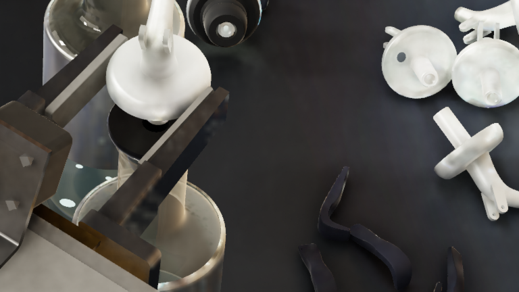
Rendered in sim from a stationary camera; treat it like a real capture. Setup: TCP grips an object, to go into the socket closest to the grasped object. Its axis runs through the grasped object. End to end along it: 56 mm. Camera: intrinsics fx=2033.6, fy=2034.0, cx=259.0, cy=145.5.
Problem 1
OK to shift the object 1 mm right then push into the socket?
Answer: No. That move goes the wrong way. Swing the object's top 2 deg right and 5 deg to the far side, pivoting on its leading end. Move the object 1 mm left. Then slide it straight in.
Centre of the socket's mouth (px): [155, 122]
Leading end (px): [158, 116]
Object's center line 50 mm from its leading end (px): [159, 19]
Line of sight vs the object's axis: 39 deg
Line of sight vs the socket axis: 44 deg
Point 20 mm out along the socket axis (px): [158, 81]
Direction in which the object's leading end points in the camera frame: [-0.05, 0.61, 0.79]
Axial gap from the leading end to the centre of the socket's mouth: 3 mm
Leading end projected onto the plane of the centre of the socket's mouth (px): [157, 122]
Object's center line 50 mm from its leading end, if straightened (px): [165, 9]
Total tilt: 6 deg
